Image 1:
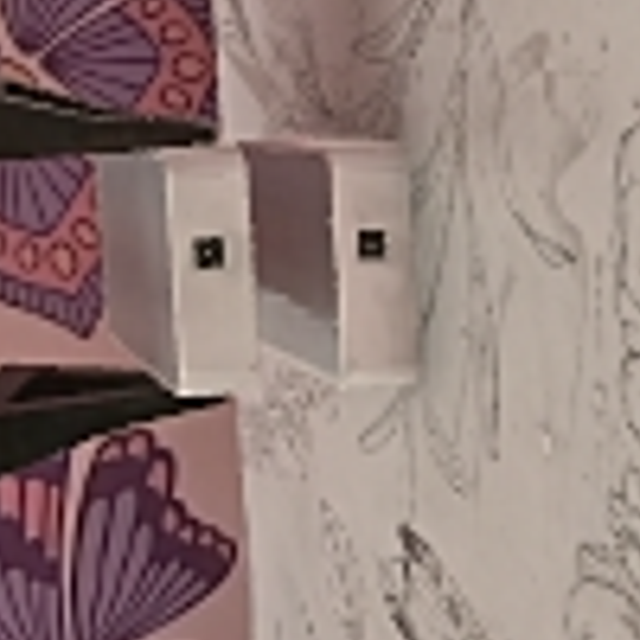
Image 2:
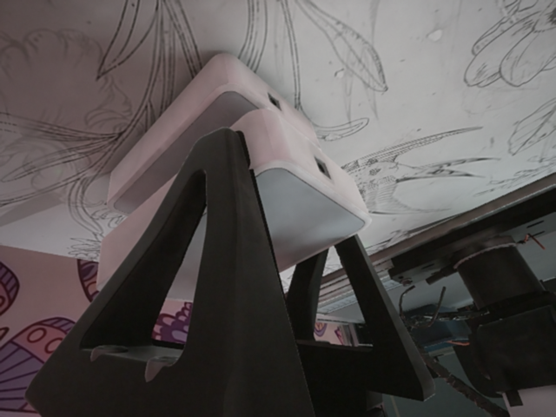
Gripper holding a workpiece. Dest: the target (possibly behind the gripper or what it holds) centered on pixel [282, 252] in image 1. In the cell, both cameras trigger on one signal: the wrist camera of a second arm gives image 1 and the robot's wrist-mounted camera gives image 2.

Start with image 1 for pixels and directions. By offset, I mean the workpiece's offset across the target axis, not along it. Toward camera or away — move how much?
11 mm away from the camera.
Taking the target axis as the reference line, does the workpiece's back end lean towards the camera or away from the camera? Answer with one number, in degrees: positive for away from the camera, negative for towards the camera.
-1
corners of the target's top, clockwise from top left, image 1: (232, 138), (330, 143), (345, 393), (244, 340)
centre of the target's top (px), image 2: (214, 182)
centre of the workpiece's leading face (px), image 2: (228, 211)
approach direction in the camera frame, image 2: [-0.19, -0.82, 0.53]
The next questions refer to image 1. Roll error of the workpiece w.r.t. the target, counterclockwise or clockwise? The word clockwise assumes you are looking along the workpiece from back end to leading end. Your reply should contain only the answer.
clockwise
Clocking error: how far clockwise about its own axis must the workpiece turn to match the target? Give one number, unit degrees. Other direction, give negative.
-2
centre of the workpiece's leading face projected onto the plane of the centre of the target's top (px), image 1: (293, 244)
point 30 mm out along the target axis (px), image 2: (219, 233)
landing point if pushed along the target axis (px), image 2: (223, 168)
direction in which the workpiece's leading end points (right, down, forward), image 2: [-0.21, -0.82, 0.53]
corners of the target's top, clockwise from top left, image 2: (228, 74), (329, 155), (206, 239), (99, 209)
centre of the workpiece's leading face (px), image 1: (207, 248)
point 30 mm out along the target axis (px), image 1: (184, 257)
